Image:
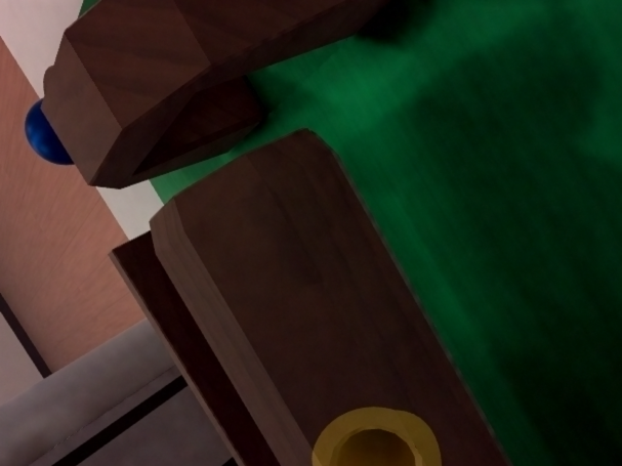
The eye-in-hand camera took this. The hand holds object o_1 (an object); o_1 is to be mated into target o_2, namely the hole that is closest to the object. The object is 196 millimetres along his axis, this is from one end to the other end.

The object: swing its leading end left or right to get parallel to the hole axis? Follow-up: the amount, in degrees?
Left, 0.7°
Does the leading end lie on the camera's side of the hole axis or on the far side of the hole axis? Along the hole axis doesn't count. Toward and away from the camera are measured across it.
Camera's side
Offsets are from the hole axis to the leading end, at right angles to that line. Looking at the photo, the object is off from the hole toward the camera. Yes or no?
Yes
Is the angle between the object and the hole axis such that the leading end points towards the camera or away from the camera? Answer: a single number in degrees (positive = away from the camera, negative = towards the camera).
0.7
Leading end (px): (234, 173)
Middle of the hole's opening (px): (238, 105)
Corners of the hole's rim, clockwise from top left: (198, 90), (346, 37), (264, 115), (137, 169)
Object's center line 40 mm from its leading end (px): (392, 447)
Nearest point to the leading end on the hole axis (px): (271, 161)
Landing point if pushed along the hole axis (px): (197, 110)
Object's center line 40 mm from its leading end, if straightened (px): (395, 444)
